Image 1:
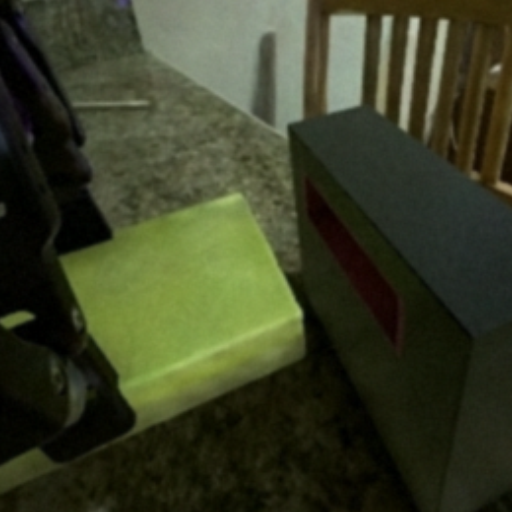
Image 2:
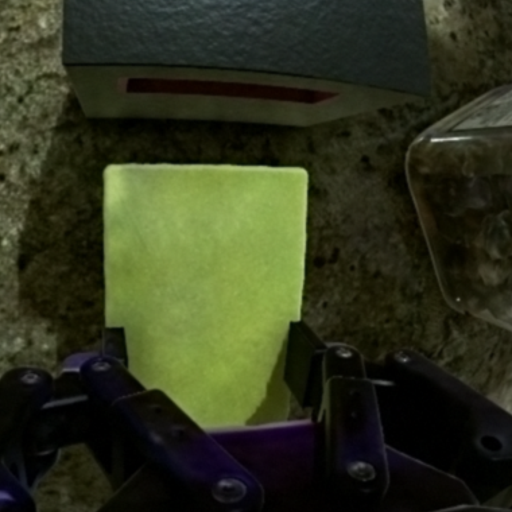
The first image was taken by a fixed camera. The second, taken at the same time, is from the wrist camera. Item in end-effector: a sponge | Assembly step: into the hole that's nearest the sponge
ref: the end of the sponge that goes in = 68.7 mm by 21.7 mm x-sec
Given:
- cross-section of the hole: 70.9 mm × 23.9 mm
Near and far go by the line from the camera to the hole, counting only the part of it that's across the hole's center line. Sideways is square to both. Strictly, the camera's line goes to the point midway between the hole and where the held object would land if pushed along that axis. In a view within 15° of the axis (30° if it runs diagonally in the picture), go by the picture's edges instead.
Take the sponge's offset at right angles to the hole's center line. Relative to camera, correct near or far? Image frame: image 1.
Near
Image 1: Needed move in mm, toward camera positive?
9 mm
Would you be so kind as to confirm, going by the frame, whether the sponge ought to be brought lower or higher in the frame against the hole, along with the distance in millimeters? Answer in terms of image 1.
Lower, 4 mm
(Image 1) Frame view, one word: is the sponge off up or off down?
up
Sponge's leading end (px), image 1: [271, 261]
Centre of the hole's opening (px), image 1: [343, 248]
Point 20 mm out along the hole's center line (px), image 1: [293, 265]
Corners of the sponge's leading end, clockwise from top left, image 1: [242, 190], [304, 311], [309, 355], [249, 228]
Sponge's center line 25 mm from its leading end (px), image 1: [205, 285]
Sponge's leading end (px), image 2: [204, 164]
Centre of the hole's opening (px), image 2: [232, 90]
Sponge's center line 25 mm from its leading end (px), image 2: [204, 237]
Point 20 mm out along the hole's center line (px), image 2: [232, 148]
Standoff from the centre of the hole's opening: 26 mm
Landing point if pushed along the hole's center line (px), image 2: [204, 90]
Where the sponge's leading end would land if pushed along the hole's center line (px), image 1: [333, 239]
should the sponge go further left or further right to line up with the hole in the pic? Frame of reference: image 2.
further right
